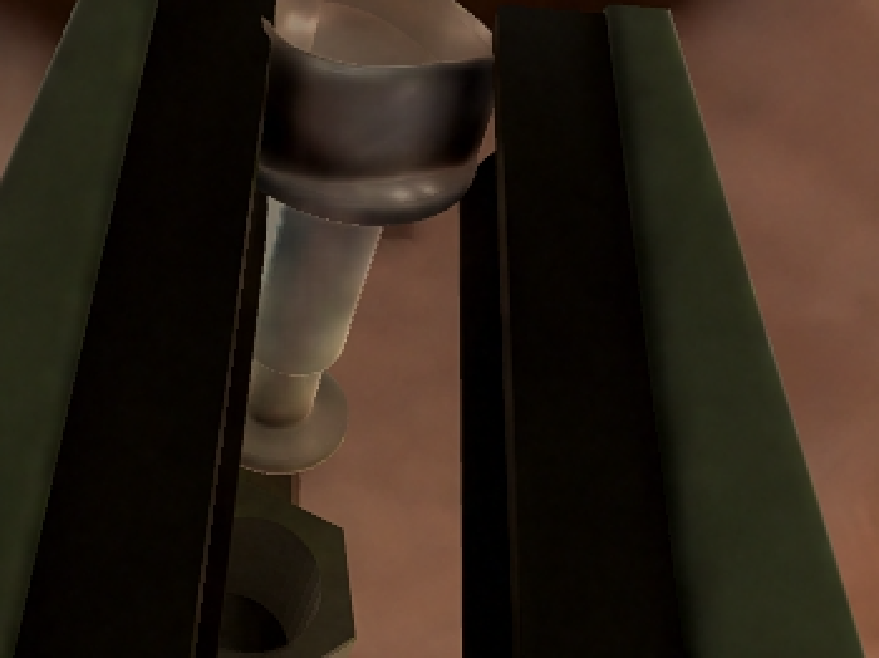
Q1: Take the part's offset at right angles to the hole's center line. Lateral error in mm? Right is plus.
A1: -3 mm

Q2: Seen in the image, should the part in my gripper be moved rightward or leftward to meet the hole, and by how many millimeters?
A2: Rightward, 3 mm

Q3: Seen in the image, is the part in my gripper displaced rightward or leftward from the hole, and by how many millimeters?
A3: Leftward, 3 mm

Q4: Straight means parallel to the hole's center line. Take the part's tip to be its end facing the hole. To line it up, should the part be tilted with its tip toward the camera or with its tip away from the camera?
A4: Tilt it 6° with its tip away from the camera.

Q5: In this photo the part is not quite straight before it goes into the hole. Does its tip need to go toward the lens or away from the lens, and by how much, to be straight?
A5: Away from the lens, 6°

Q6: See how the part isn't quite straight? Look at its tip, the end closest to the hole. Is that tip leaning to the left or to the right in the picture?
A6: Right

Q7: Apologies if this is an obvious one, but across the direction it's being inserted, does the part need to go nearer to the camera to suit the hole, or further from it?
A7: further

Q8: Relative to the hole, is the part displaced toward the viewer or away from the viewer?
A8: Toward the viewer
